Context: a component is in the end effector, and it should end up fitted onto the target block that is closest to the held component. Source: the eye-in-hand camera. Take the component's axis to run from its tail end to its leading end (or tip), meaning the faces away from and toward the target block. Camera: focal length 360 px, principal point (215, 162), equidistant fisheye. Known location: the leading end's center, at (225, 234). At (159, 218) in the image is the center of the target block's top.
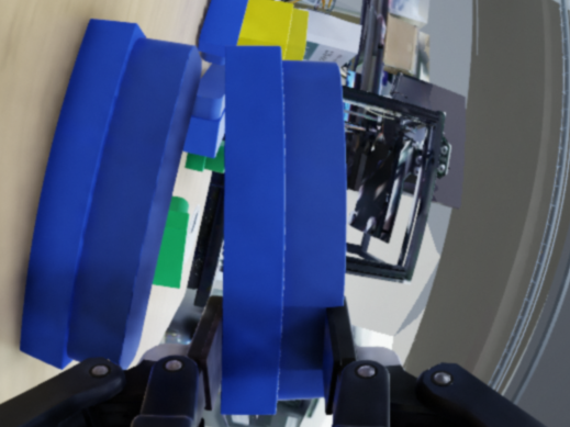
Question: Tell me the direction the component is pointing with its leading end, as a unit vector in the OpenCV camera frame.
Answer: [-1.00, 0.00, 0.07]

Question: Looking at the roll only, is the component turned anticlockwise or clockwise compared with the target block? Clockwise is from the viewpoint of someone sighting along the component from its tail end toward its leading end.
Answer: Clockwise

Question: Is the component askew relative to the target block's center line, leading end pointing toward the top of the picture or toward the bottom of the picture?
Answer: Down

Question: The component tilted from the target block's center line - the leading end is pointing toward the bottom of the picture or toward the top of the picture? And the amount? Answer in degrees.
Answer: Down, 13 deg

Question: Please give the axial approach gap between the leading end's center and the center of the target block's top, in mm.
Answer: 23.6 mm

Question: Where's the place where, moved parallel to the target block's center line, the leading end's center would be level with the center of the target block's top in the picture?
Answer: (161, 218)
